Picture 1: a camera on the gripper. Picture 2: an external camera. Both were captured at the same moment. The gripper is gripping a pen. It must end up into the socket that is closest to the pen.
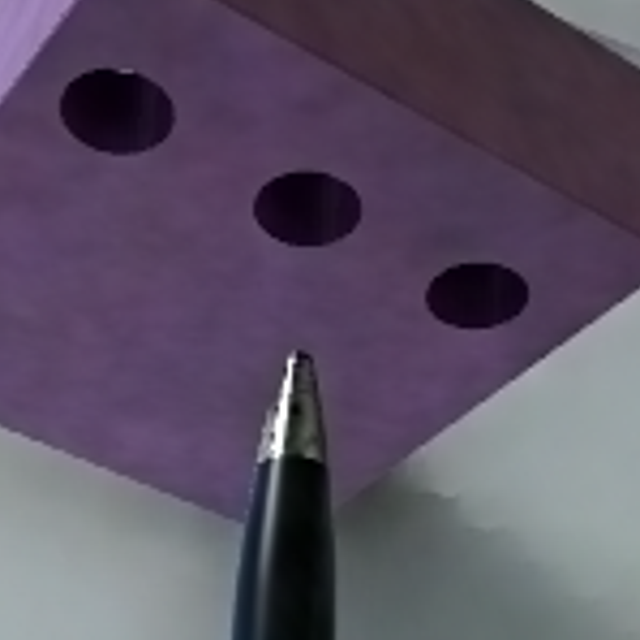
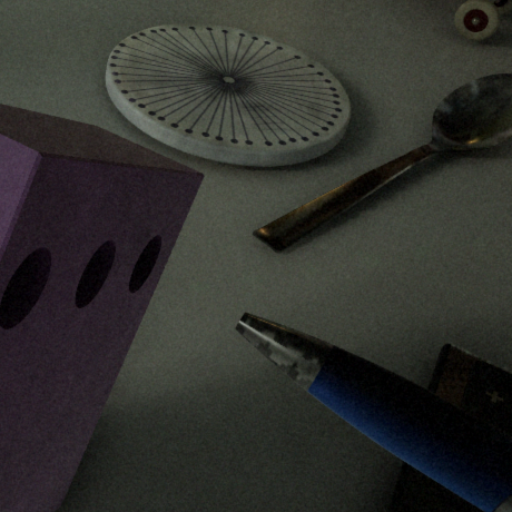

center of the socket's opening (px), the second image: (95, 274)
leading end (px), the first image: (298, 359)
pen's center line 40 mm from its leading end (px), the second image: (474, 459)
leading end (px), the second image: (240, 320)
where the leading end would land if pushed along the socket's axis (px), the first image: (307, 173)
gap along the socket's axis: 27.0 mm
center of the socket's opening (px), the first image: (307, 210)

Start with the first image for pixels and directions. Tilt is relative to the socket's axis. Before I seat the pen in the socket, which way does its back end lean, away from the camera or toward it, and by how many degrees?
Away from the camera, by 5 degrees.

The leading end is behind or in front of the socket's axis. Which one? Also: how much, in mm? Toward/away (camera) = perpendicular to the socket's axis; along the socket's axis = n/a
in front, 6.2 mm

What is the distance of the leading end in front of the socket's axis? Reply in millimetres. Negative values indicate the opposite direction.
6.2
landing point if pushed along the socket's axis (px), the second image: (99, 249)
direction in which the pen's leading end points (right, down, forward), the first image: [0.06, -0.94, 0.33]
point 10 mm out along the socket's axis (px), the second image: (144, 299)
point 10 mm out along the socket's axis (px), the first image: (304, 275)

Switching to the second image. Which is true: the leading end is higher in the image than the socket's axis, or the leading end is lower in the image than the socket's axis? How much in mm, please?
higher, 4.1 mm

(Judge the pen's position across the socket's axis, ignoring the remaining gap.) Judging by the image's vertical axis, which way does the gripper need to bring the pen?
Down
